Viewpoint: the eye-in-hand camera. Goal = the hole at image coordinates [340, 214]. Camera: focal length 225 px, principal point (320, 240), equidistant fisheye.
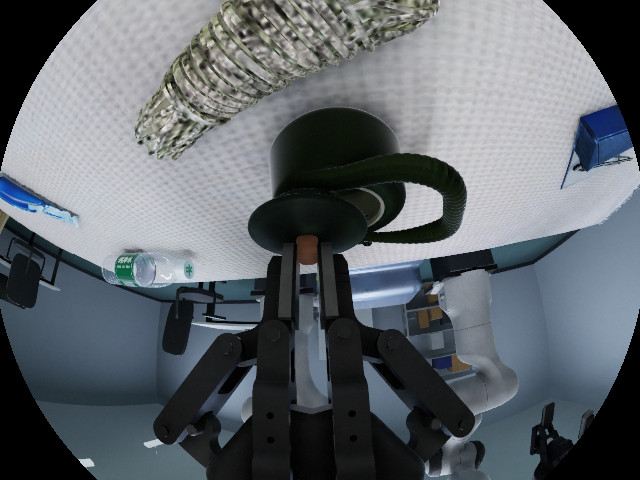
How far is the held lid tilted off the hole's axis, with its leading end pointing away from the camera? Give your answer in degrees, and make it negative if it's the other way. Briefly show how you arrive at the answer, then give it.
If it were straight, the held lid would be seen about 57° from end-on
It's seen about 56° from end-on
Its rear end leans 57 - 56 = 1° towards the camera, so its leading end points away from the camera
Answer: 1

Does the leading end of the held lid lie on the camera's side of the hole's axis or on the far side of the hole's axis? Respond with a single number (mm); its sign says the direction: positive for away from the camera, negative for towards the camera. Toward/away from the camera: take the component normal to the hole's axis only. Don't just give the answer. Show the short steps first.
Leading end at (307, 213), hole at (340, 214)
Gap along the axis ≈ 11.0 mm
Pushed straight in, it lands at (307, 196)
Its miss has a component of 19.0 px towards the camera
Scale that way ≈ 0.95 px/mm
Offset = 19.0 / 0.95 = 20.0 mm
Answer: -20.0

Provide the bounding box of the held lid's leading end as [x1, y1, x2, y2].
[268, 187, 346, 232]

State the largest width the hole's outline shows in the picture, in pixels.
82 px

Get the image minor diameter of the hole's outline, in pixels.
44 px

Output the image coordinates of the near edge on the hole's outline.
(342, 188)
